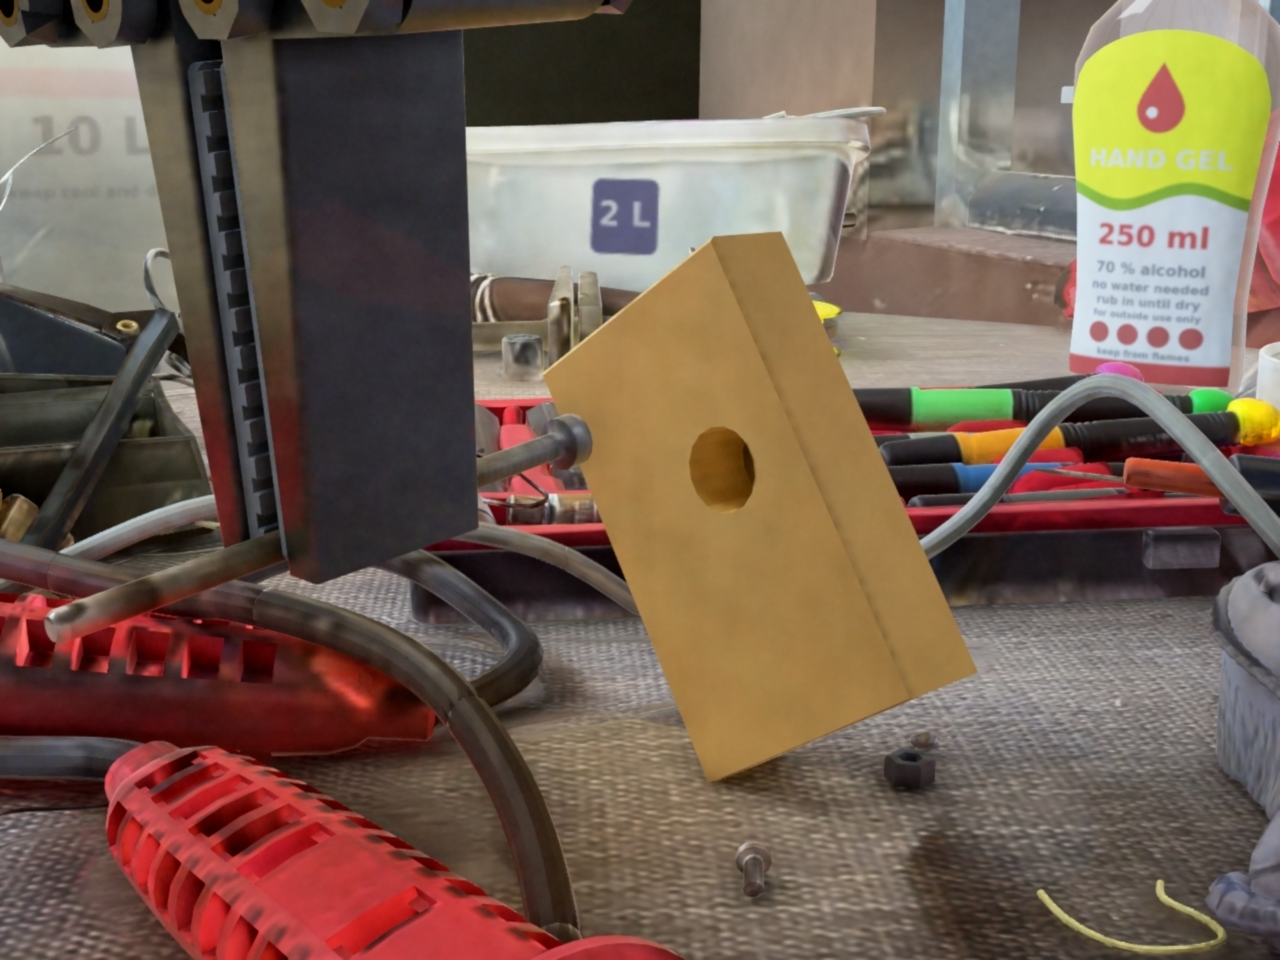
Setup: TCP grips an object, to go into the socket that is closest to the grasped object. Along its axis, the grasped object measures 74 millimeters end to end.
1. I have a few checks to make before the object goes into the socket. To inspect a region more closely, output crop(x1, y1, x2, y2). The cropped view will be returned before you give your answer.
crop(380, 190, 840, 650)
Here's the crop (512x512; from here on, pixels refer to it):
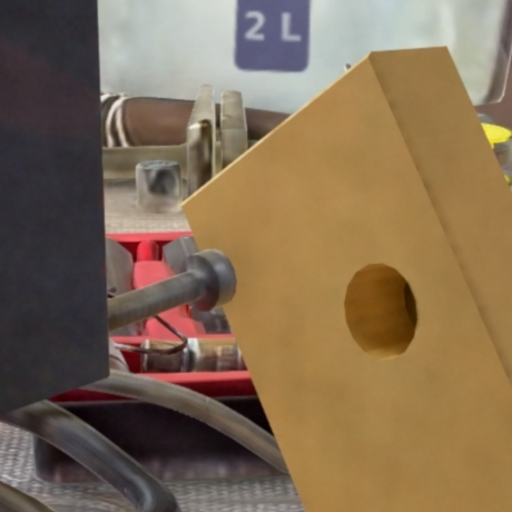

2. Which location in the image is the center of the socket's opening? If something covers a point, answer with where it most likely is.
[380, 310]

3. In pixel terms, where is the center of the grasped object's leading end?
[221, 274]

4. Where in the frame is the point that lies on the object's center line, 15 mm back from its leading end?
[124, 309]

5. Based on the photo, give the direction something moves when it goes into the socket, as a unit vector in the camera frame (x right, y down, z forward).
[0.72, -0.15, 0.68]

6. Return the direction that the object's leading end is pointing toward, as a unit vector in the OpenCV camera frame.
[0.70, -0.28, 0.66]

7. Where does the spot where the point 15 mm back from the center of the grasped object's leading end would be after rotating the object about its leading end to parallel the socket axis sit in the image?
[121, 292]

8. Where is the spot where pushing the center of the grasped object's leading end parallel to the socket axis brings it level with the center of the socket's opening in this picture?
[379, 246]

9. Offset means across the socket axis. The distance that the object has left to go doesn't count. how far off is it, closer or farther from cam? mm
closer, 2 mm

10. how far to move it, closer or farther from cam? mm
farther, 2 mm

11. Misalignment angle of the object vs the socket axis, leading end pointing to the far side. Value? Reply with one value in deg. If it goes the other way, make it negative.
-1.1

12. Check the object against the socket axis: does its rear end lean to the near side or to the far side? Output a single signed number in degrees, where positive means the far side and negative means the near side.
+1.1

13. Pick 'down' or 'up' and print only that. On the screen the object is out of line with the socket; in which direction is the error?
up

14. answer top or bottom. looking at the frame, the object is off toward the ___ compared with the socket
top
